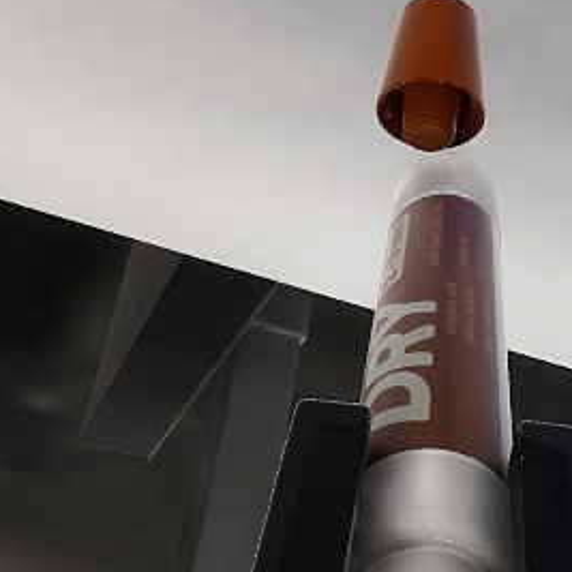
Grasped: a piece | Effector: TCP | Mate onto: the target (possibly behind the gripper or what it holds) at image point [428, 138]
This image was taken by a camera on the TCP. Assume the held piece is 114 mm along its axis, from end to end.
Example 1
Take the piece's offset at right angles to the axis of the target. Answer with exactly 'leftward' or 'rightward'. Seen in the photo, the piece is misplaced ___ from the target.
rightward
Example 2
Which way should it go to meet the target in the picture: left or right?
Left
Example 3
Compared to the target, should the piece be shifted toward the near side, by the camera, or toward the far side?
Toward the near side, 4 mm.
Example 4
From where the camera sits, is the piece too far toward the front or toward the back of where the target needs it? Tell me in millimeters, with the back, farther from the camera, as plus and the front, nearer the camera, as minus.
+4 mm
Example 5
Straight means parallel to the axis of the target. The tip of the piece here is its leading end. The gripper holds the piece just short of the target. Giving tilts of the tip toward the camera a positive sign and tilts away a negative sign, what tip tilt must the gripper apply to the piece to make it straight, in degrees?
+31°
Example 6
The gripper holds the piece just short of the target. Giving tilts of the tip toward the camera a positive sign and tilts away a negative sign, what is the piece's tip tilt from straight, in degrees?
-31°
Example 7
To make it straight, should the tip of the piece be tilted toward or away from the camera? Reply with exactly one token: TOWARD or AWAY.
TOWARD
